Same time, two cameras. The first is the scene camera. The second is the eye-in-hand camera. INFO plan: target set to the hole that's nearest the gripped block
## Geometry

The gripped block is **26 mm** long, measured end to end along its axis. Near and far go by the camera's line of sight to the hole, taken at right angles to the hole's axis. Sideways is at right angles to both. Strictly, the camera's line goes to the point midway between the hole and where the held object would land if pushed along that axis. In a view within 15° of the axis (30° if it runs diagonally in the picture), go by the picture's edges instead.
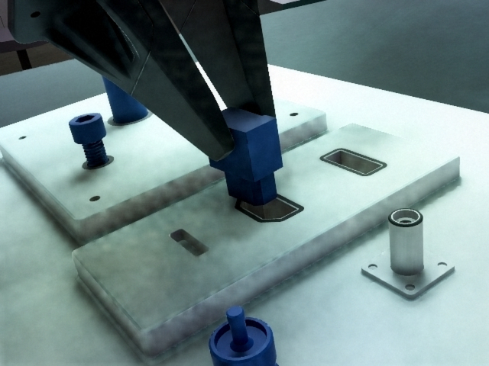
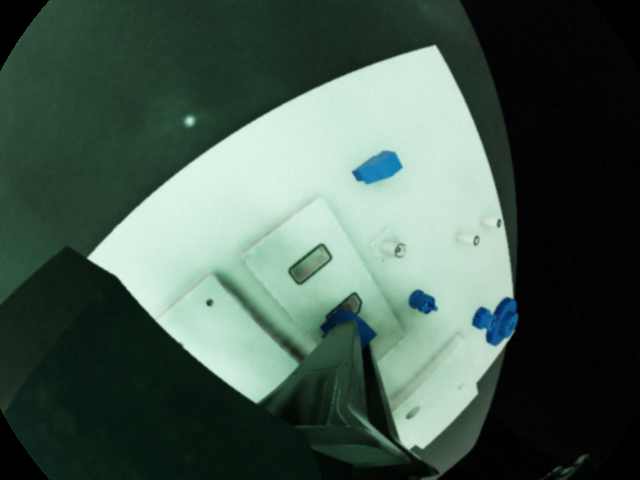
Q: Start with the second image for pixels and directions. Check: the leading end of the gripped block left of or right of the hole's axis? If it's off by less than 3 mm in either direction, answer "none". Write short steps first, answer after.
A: Leading end at [334, 320], hole at [345, 311]
Gap along the axis ≈ 0.2 mm
Pushed straight in, it lands at [333, 320]
Its miss has a component of 14.6 px left
Scale that way ≈ 1.75 px/mm
Offset = 14.6 / 1.75 = 8.3 mm
So: Left

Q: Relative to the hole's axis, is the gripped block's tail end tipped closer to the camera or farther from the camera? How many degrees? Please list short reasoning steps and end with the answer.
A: If it were straight, the gripped block would be seen about 38° from end-on
It's seen about 37° from end-on
Its tail end leans 38 - 37 = 1° closer to the camera, so its leading end points farther from the camera
So: Closer, 1°
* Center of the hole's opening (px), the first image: [265, 205]
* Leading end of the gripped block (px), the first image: [250, 195]
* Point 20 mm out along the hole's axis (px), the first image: [255, 146]
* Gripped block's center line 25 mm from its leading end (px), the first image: [238, 122]
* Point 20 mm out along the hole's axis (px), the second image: [363, 327]
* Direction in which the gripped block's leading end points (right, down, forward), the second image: [-0.36, -0.16, 0.92]
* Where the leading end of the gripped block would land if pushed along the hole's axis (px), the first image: [250, 195]

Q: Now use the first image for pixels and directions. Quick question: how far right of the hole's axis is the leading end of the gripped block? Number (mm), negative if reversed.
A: -3.9

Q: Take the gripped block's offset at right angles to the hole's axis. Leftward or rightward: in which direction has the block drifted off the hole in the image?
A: Leftward
